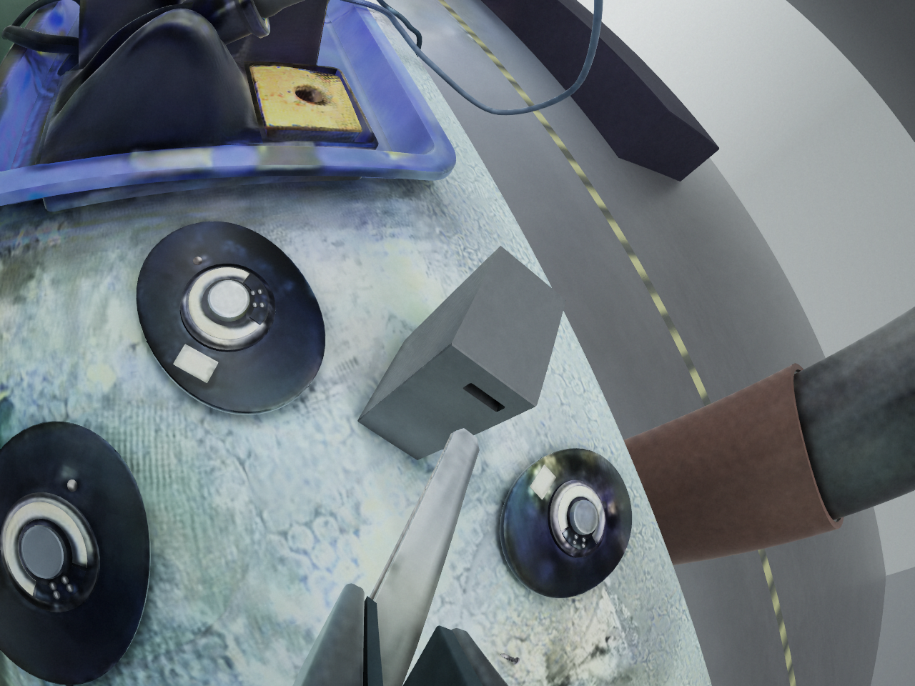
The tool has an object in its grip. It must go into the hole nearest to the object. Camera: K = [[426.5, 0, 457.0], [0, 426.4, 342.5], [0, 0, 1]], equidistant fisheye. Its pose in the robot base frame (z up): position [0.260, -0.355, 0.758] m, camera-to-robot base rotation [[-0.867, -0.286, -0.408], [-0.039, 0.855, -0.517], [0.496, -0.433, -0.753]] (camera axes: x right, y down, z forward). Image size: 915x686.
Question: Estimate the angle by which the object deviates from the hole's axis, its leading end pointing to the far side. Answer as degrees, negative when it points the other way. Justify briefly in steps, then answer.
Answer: If it were straight, the object would be seen about 62° from end-on
It's seen about 50° from end-on
Its back end leans 62 - 50 = 12° to the near side, so its leading end points to the far side
Answer: 12
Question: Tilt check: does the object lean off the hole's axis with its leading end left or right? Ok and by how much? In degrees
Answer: 1° left
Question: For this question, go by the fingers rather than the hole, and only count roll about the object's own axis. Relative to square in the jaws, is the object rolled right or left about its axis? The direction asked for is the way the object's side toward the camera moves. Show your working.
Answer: Across its leading end, its midline runs from (458, 427) to (477, 442)
Square in the fingers, that would run from (456, 428) to (479, 440)
So it's rolled about 14° right
Answer: right
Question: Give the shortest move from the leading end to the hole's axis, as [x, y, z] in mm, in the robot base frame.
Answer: [-0.8, 0.3, -1.3]
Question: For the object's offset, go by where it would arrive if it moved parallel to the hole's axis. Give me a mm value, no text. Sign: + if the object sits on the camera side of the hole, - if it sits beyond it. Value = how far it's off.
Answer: 1.6
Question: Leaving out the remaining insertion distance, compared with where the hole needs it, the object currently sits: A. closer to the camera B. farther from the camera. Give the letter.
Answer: A
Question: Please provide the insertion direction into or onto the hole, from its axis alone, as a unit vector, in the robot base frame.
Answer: [-0.35, -0.94, 0.00]
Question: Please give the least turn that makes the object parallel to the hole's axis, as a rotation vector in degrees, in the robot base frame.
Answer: [-10, 4, 4]
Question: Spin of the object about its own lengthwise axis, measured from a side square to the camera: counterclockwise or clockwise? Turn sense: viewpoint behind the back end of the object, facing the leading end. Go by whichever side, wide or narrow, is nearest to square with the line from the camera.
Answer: clockwise
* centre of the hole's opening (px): (484, 397)
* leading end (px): (468, 434)
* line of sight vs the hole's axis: 56°
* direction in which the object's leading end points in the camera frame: [0.29, -0.57, 0.77]
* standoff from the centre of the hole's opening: 14.9 mm
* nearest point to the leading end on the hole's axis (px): (468, 437)
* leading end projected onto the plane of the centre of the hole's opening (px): (484, 394)
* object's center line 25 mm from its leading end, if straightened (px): (436, 512)
